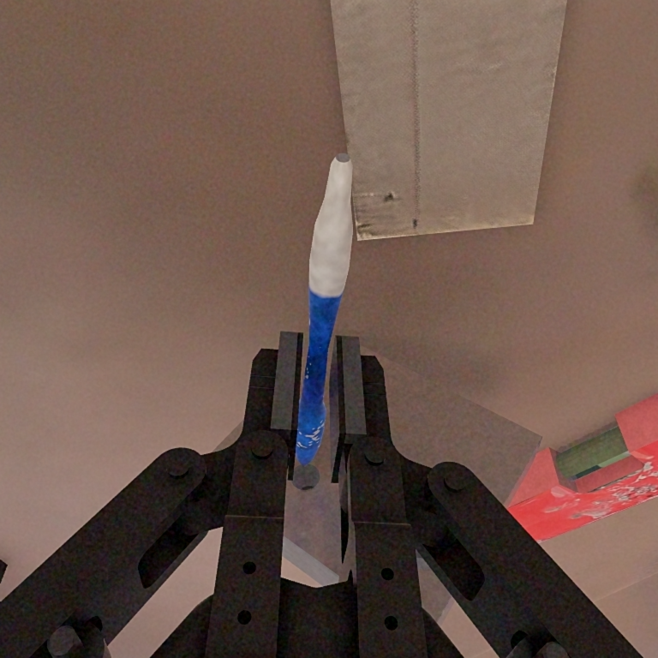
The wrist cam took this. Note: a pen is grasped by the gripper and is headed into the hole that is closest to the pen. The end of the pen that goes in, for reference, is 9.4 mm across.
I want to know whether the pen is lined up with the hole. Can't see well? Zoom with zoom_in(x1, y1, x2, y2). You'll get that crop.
zoom_in(260, 400, 380, 520)
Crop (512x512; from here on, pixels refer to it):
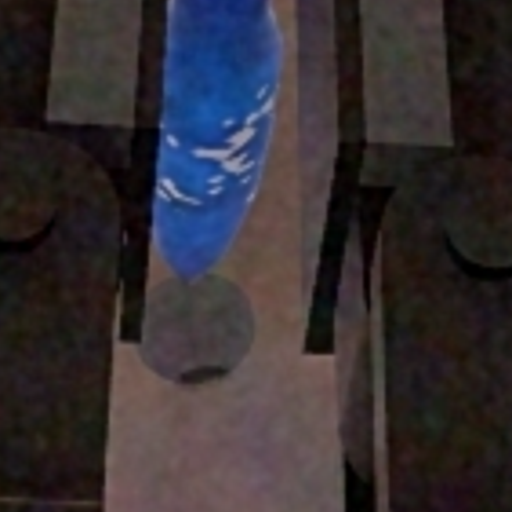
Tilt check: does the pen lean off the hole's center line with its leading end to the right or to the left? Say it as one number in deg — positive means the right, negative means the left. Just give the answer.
-7
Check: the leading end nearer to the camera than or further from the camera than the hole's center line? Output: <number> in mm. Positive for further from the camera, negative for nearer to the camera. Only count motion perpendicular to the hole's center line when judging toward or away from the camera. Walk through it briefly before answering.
Leading end at (186, 277), hole at (193, 326)
Gap along the axis ≈ 7.7 mm
Pushed straight in, it lands at (192, 319)
Its miss has a component of 7.7 px further from the camera
Scale that way ≈ 9.31 px/mm
Offset = 7.7 / 9.31 = 0.8 mm
Answer: 0.8
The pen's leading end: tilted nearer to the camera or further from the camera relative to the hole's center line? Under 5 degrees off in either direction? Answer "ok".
Further
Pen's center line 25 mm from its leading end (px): (202, 160)
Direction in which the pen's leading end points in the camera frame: [-0.09, 0.59, 0.81]
